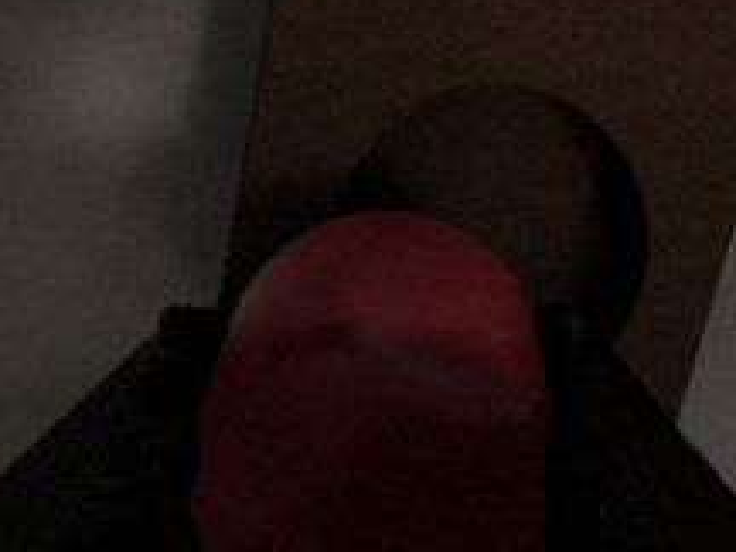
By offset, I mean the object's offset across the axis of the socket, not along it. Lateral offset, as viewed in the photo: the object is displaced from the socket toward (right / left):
Left
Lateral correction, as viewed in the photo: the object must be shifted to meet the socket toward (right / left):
Right
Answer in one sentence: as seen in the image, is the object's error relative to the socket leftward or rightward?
Its error is leftward.
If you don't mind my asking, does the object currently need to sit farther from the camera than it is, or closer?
closer
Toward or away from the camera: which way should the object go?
Toward the camera
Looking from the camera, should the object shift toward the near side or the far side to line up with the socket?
Near side
